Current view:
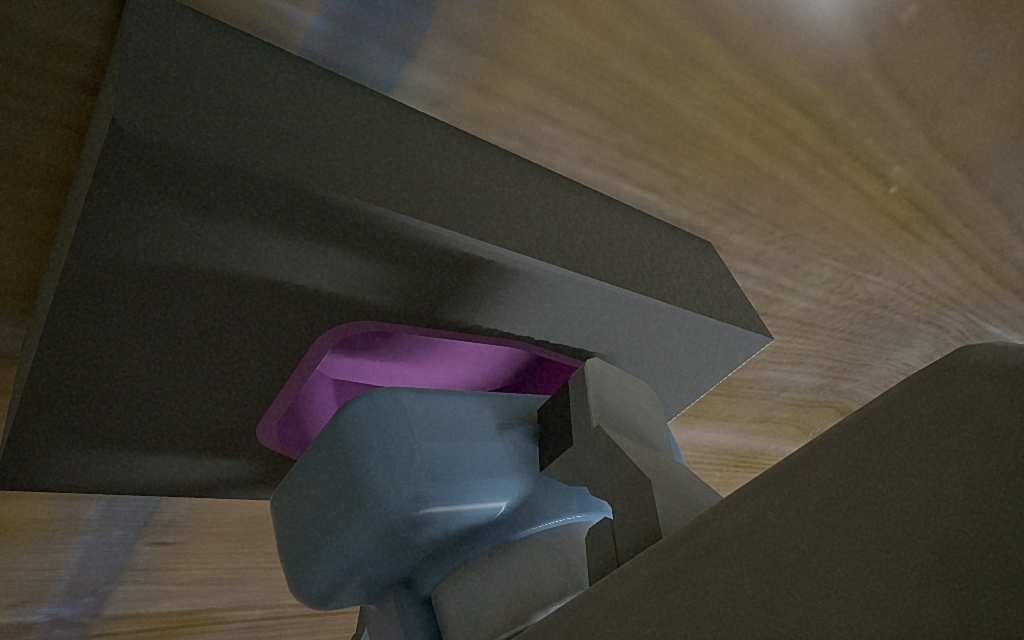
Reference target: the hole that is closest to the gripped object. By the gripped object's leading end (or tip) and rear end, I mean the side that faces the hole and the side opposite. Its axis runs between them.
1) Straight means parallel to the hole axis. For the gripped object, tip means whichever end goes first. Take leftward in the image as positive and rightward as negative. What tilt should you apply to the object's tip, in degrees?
-5°

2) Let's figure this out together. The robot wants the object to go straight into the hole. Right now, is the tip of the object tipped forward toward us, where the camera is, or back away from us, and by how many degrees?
Forward toward us, 4 degrees.

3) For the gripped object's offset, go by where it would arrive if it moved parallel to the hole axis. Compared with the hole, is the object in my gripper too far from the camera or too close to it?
It's too close to the camera.

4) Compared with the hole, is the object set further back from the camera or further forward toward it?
Further forward

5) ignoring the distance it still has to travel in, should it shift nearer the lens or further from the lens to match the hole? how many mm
further from the lens, 12.7 mm
